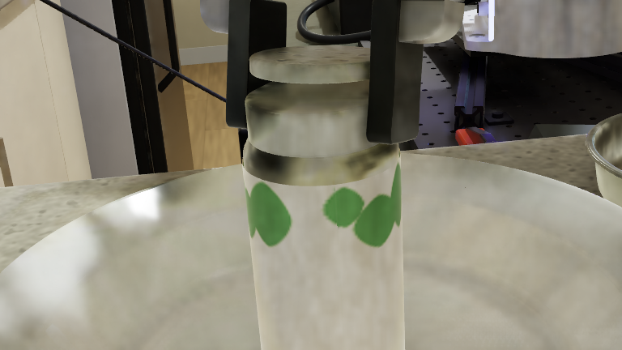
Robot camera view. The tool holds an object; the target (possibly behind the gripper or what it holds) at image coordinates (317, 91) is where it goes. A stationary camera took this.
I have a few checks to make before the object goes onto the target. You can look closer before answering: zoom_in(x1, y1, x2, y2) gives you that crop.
zoom_in(170, 0, 410, 240)
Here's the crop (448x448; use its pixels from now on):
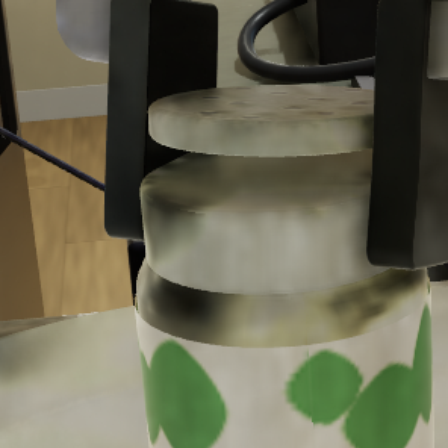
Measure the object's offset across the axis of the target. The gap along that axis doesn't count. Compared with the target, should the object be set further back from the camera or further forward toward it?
Further forward
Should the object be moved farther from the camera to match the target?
No
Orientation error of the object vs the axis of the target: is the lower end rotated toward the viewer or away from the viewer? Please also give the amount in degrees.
6 degrees toward
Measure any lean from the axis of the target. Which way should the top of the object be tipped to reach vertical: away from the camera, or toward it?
toward
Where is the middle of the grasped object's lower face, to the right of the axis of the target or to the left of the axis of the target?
Right
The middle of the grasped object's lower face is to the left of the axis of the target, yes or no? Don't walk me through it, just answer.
No
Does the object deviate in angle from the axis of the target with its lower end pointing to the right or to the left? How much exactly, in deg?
3 degrees left
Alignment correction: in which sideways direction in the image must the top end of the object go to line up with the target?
Left
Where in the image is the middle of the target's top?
[274, 171]
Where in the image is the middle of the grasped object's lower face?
[278, 134]
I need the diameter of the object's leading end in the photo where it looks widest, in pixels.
259
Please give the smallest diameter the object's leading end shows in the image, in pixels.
43
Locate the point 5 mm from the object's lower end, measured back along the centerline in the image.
[278, 101]
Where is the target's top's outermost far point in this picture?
[272, 135]
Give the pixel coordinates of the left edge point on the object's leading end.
[148, 136]
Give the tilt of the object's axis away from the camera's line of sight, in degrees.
81
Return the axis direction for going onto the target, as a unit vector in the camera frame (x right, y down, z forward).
[0.06, 0.92, 0.38]
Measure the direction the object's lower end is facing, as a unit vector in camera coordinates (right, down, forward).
[0.01, 0.96, 0.29]
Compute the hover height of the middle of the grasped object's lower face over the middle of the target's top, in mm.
5
